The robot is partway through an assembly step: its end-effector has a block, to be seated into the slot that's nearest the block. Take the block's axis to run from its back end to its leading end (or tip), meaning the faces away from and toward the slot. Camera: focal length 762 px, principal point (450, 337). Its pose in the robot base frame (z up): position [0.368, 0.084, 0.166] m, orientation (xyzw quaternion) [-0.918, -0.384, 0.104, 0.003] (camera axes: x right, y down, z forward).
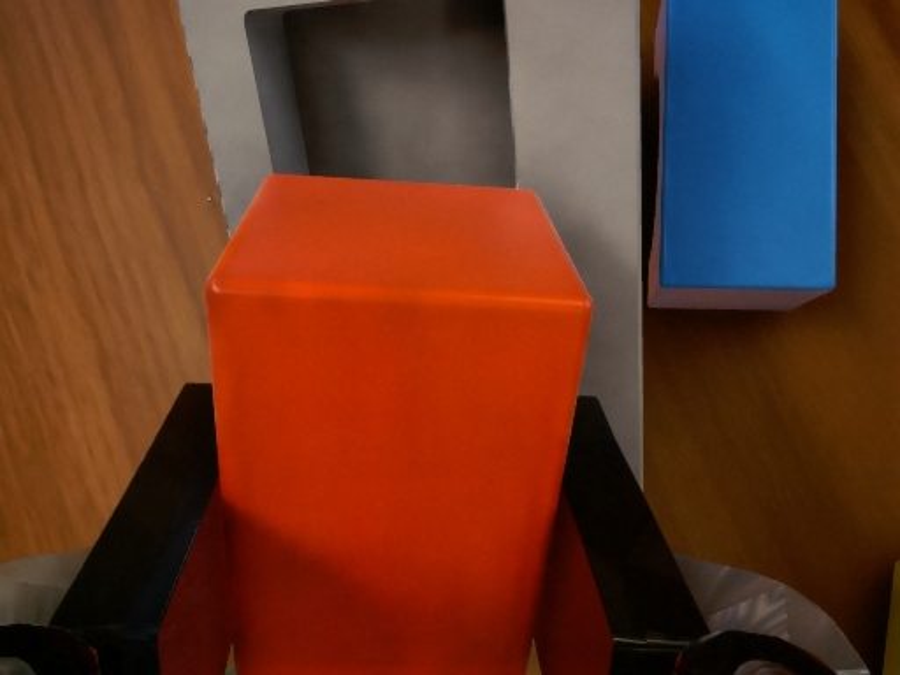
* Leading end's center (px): (392, 413)
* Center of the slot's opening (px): (404, 253)
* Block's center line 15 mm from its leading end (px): (389, 489)
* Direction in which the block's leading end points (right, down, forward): [-0.05, -0.46, 0.89]
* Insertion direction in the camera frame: [0.05, -0.39, 0.92]
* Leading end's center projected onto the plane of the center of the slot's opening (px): (400, 378)
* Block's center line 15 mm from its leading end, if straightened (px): (375, 480)
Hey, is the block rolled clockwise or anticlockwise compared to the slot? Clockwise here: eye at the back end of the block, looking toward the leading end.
Clockwise
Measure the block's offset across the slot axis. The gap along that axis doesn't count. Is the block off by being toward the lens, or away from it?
Away from the lens, 17.4 mm.
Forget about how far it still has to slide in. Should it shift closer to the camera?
Yes
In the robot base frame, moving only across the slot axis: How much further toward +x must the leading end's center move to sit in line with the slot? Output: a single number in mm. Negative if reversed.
-9.5
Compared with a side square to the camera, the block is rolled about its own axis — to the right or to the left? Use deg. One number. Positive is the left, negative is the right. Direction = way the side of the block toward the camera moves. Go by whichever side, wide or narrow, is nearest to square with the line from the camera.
-1
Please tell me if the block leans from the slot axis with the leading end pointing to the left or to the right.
Left
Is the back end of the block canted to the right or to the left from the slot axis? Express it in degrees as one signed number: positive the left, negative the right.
-7
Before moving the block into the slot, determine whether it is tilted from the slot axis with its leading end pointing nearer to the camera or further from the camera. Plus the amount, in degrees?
3° nearer
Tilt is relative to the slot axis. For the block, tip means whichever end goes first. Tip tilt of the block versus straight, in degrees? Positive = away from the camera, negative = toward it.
-3°
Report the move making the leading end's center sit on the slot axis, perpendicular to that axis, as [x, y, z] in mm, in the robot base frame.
[-9.5, 12.8, 8.1]
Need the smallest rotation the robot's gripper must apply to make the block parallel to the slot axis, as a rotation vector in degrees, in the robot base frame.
[0, -7, -2]
